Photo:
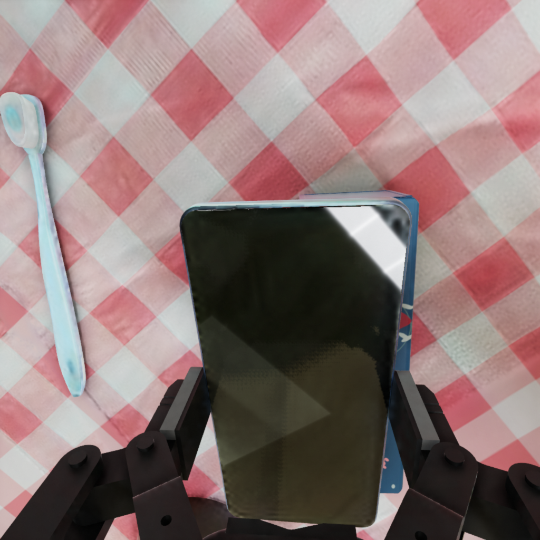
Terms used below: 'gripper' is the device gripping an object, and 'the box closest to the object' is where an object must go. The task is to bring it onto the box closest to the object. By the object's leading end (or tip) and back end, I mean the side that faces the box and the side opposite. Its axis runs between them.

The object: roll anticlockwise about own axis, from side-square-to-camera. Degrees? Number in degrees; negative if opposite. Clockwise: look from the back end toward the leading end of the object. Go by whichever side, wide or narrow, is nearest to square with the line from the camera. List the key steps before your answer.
Across its leading end, its midline runs from [209, 385] to [389, 389]
Square to the camera, that would run from [208, 382] to [388, 392]
So it's rolled about 2° anticlockwise
Final answer: 2
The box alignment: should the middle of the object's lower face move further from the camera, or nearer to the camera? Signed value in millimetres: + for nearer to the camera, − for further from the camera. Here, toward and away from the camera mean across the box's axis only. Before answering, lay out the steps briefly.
Leading end at [296, 387], box at [357, 364]
Gap along the axis ≈ 25.4 mm
Pushed straight on, it lands at [297, 356]
Its miss has a component of 14.9 px nearer to the camera
Scale that way ≈ 1.83 px/mm
Offset = 14.9 / 1.83 = 8.1 mm
Final answer: -8.1
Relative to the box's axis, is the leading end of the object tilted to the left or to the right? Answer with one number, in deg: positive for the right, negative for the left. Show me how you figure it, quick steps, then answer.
Leading end at [296, 387]
10 mm back along its center line: [296, 404]
If it were straight, that would be at [296, 401]
The difference has a component of 0.9 px to the left
At about 2.51 px/mm, that's 0.9 / 2.51 = 0.4 mm
Its back end leans asin(0.4 / 10) = 2° that way, so its leading end points to the right
Final answer: 2
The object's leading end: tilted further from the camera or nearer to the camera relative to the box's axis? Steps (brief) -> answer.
Leading end at [296, 387]
10 mm back along its center line: [296, 404]
If it were straight, that would be at [296, 401]
The difference has a component of 2.9 px further from the camera
At about 2.19 px/mm, that's 2.9 / 2.19 = 1.3 mm
Its back end leans asin(1.3 / 10) = 7° that way, so its leading end points nearer to the camera
Final answer: Nearer
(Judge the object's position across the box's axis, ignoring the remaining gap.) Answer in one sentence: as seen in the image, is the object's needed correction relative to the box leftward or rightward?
Its needed correction is rightward.
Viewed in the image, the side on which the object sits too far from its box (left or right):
Left
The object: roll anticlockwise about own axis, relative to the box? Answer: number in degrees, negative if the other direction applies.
-1
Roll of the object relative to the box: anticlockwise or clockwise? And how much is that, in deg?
Clockwise, 1°
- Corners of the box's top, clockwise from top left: [302, 200], [420, 195], [402, 495], [310, 493]
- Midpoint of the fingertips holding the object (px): [297, 383]
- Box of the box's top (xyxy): [302, 195, 420, 495]
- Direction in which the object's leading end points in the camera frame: [0.09, -0.40, 0.91]
